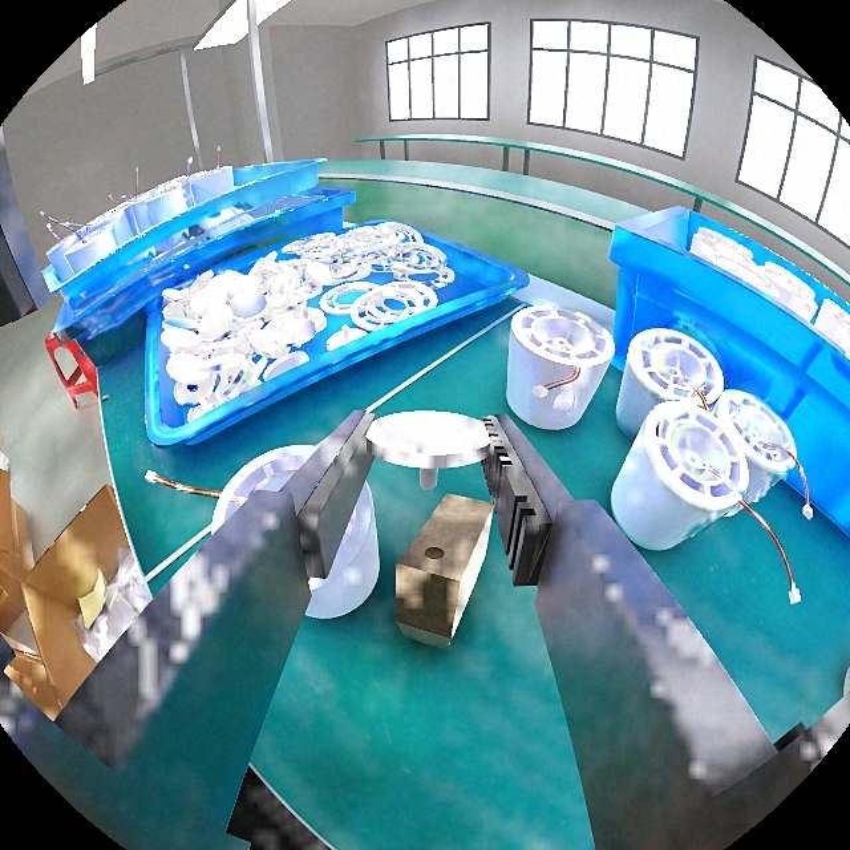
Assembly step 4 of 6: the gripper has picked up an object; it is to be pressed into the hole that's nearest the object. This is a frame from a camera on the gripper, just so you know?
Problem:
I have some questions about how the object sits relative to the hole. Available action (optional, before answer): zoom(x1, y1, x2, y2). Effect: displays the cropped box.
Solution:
zoom(320, 410, 500, 590)
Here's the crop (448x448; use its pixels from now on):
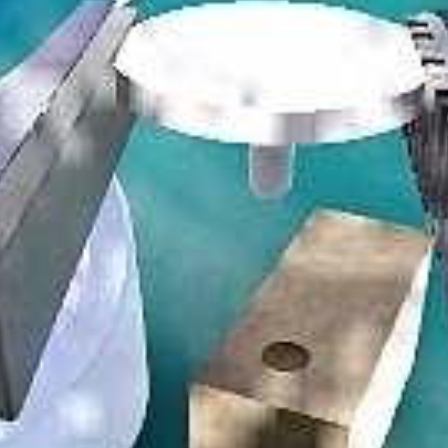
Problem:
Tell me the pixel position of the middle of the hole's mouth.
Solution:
(285, 356)
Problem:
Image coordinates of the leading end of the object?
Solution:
(270, 192)
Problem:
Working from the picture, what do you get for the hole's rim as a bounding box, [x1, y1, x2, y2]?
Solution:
[260, 341, 310, 371]
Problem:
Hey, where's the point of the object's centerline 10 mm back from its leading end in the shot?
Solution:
(272, 105)
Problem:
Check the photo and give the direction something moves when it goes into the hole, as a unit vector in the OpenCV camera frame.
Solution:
[-0.05, 0.95, 0.31]
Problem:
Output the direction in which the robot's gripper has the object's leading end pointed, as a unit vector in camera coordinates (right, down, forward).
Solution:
[-0.02, 0.95, 0.30]
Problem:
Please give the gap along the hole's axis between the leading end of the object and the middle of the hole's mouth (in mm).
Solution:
22
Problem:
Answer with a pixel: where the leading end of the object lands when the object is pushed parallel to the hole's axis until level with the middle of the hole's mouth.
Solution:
(258, 356)
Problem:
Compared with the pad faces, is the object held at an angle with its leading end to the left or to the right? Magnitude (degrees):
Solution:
0.2° left
